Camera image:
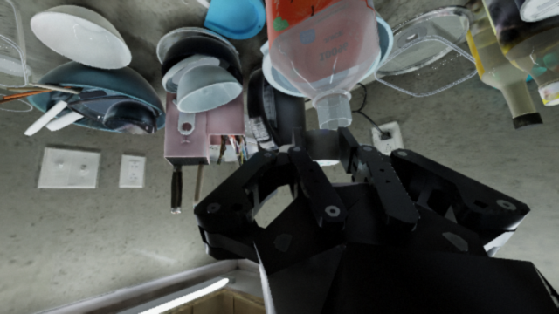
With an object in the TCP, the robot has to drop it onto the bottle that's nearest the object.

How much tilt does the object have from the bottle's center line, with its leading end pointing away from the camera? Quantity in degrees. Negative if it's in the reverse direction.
-1

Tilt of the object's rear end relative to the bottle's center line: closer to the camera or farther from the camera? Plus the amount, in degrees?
1 degree farther

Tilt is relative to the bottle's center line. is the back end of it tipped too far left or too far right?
left

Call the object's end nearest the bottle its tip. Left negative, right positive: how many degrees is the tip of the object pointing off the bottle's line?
4°

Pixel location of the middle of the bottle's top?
(335, 124)

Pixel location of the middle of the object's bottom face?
(318, 135)

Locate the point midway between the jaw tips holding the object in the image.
(318, 138)

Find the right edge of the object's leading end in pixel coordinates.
(338, 133)

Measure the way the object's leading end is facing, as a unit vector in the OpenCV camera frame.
[0.00, -0.98, 0.20]

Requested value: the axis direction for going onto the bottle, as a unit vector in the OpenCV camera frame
[-0.07, -0.97, 0.23]

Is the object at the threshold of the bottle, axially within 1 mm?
No

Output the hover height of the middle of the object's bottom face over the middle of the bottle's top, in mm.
7.0

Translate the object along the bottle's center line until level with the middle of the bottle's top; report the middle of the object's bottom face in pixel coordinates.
(317, 127)

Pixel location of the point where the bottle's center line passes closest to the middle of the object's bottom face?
(336, 132)
